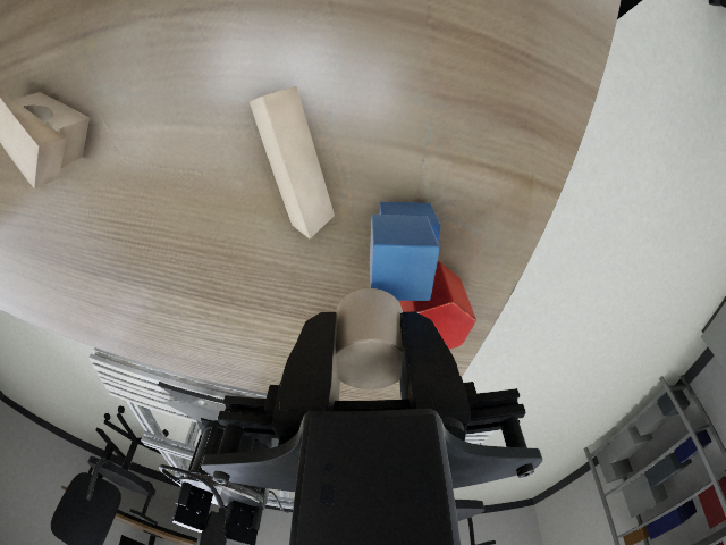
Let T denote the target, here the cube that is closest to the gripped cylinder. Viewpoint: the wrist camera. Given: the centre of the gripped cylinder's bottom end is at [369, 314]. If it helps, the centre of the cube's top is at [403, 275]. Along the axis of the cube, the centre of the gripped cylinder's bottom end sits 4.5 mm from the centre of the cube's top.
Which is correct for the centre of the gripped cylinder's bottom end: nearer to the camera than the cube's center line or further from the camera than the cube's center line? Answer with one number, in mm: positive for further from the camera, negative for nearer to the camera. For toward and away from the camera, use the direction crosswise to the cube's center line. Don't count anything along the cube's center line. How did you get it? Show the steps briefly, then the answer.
Leading end at [369, 314], cube at [403, 275]
Gap along the axis ≈ 4.5 mm
Pushed straight on, it lands at [369, 307]
Its miss has a component of 28.9 px further from the camera
Scale that way ≈ 1.81 px/mm
Offset = 28.9 / 1.81 = 16.0 mm
Answer: +16.0

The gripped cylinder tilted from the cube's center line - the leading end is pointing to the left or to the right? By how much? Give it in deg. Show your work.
Leading end at [369, 314]
30 mm back along its center line: [370, 366]
If it were straight, that would be at [370, 367]
The difference has a component of 0.0 px to the left
At about 2.69 px/mm, that's 0.0 / 2.69 = 0.0 mm
Its tail end leans asin(0.0 / 30) = 0° that way
Answer: 0°

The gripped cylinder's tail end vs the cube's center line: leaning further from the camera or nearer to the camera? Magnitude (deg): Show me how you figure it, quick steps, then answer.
Leading end at [369, 314]
30 mm back along its center line: [370, 366]
If it were straight, that would be at [370, 367]
The difference has a component of 1.1 px nearer to the camera
At about 1.68 px/mm, that's 1.1 / 1.68 = 0.7 mm
Its tail end leans asin(0.7 / 30) = 1° that way, so its leading end points further from the camera
Answer: 1° nearer

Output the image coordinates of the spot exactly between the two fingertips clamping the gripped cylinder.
[369, 332]

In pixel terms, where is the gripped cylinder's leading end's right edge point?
[402, 311]

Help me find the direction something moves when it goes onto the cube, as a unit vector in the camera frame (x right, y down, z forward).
[0.00, -0.57, 0.82]

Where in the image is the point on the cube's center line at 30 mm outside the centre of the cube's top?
[412, 324]
